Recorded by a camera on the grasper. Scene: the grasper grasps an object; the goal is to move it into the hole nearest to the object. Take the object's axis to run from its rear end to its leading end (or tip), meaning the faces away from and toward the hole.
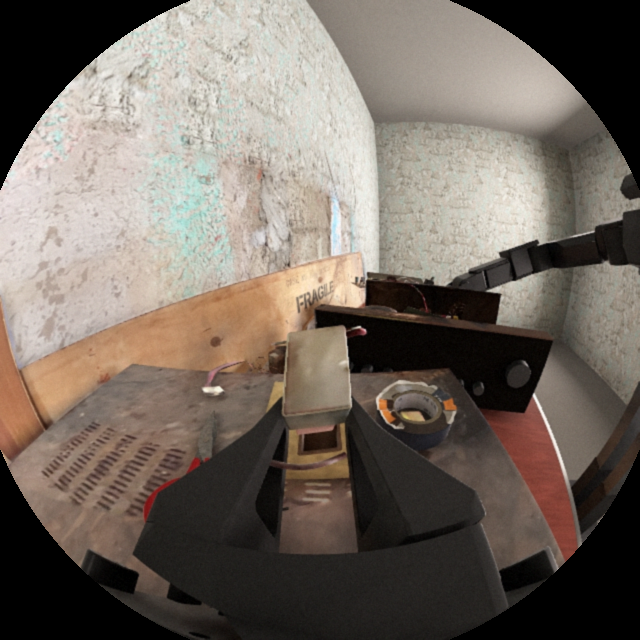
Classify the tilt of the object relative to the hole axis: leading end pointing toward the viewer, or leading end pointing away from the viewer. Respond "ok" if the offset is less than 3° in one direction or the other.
away
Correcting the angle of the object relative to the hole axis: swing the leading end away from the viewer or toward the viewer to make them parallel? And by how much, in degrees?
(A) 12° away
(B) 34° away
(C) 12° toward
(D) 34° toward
D
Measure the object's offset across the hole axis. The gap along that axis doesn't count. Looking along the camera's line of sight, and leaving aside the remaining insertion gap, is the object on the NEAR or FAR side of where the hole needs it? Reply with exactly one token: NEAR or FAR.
NEAR
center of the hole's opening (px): (319, 429)
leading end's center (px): (315, 404)
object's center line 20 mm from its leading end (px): (314, 392)
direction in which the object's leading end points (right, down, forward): [0.00, 0.62, 0.79]
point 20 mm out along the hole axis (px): (319, 406)
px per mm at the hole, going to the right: 1.5
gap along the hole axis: 24.6 mm
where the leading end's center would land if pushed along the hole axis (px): (316, 432)
